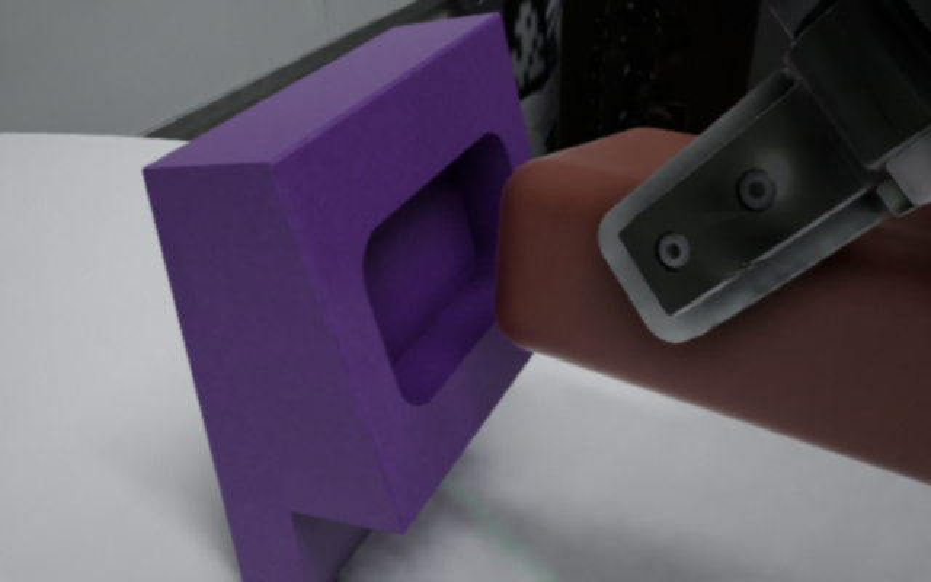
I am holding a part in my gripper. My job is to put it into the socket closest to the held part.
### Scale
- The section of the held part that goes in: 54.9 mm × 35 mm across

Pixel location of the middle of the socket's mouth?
[458, 261]
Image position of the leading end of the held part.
[557, 222]
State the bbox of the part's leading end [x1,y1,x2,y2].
[484, 135, 619, 324]
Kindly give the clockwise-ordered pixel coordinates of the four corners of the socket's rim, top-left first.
[351, 247], [500, 120], [535, 271], [410, 425]
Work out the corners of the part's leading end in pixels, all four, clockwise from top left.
[495, 173], [619, 135], [604, 259], [484, 324]
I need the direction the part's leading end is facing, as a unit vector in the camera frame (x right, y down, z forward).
[-0.82, -0.26, 0.52]
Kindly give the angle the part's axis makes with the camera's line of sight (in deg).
63°
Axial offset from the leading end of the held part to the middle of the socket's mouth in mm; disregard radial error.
14.5 mm
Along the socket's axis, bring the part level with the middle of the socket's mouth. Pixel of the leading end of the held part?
[492, 223]
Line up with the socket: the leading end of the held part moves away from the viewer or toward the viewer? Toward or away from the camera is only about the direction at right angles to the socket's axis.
Toward
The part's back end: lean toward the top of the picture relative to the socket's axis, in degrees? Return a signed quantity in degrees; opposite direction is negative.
-13
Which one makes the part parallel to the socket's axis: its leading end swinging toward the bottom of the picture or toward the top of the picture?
Down
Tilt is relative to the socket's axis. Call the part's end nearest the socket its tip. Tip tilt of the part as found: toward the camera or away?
As found, the tip is tilted 2° away from the camera.
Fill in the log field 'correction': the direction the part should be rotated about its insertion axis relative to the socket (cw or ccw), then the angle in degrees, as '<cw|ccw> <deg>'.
ccw 14
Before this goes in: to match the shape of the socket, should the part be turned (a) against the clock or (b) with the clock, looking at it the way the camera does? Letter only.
a
